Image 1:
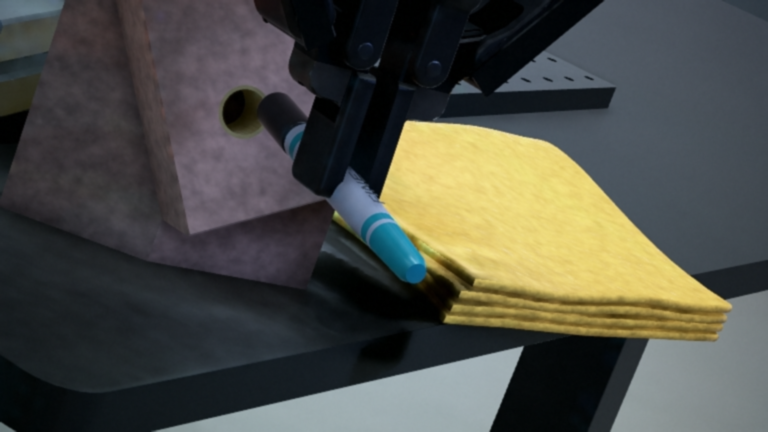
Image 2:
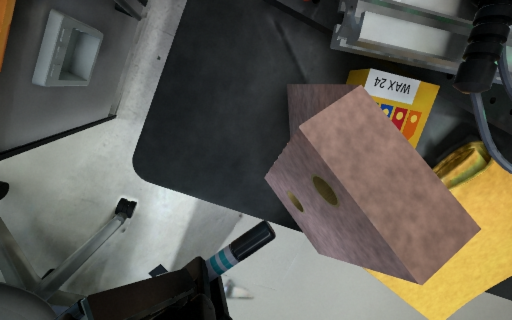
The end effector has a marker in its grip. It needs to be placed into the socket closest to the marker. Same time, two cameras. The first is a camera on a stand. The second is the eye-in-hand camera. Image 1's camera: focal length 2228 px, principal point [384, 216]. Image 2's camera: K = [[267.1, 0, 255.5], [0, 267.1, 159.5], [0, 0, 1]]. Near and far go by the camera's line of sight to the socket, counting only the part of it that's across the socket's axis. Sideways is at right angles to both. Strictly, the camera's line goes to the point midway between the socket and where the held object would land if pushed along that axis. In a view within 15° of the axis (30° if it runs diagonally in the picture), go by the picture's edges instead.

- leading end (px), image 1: [273, 108]
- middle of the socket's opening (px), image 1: [244, 112]
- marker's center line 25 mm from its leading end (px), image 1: [301, 140]
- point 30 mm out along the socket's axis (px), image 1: [273, 125]
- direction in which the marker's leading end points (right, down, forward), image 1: [-0.38, -0.43, 0.82]
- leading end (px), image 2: [271, 227]
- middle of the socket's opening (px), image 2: [295, 201]
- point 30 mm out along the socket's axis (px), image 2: [256, 231]
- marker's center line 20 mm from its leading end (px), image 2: [243, 247]
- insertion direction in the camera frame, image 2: [0.81, -0.54, 0.21]
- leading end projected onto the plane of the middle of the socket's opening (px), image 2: [300, 206]
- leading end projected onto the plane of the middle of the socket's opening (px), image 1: [252, 99]

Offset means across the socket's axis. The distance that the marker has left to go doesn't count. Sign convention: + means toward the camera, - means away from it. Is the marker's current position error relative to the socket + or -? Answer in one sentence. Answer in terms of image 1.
The error is -.

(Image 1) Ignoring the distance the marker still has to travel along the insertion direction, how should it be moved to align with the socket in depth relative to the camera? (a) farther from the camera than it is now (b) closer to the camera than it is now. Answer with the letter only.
b

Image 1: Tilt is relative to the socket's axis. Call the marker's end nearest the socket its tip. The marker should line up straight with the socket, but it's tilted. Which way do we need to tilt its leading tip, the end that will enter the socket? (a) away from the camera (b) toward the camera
a

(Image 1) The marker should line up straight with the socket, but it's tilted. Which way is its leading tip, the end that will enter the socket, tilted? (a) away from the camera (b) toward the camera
b

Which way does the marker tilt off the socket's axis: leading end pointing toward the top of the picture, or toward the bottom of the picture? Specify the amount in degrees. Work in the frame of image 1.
13 degrees up
